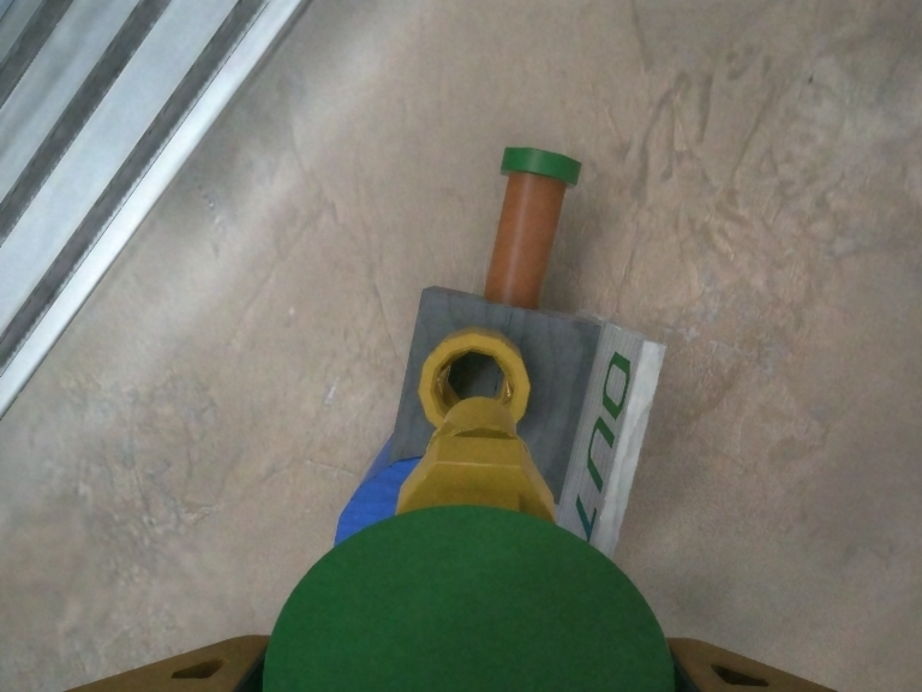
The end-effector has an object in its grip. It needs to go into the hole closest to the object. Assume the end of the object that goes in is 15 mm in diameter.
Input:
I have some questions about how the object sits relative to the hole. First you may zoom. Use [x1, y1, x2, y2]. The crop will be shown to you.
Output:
[230, 280, 640, 690]
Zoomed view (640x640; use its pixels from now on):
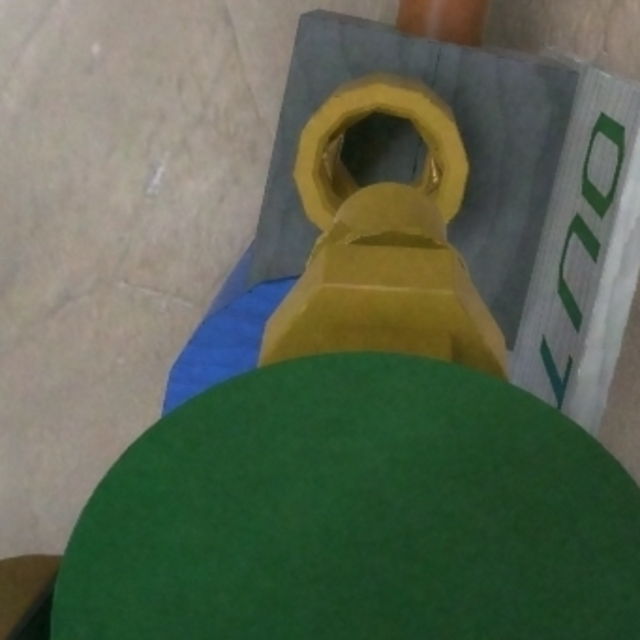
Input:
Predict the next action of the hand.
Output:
Tilt the object's rear end 21° up in the image, pivoting on its leading end. Move the object 0.23 cm left. Then push it straight in.
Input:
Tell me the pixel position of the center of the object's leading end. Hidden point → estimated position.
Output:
[389, 223]
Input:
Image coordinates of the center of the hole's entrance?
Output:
[380, 171]
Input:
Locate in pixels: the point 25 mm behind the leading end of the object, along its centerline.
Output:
[383, 350]
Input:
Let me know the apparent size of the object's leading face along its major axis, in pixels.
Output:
108
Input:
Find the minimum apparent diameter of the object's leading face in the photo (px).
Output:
89
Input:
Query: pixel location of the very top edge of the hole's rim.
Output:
[380, 106]
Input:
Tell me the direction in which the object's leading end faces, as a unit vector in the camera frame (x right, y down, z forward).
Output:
[0.05, -0.47, 0.88]
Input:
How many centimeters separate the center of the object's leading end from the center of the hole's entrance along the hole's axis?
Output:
Hard to tell when looking along the axis: about 2.60 to 4.40 cm. A look from the side would settle it.
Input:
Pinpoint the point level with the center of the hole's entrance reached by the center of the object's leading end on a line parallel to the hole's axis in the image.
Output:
[394, 172]
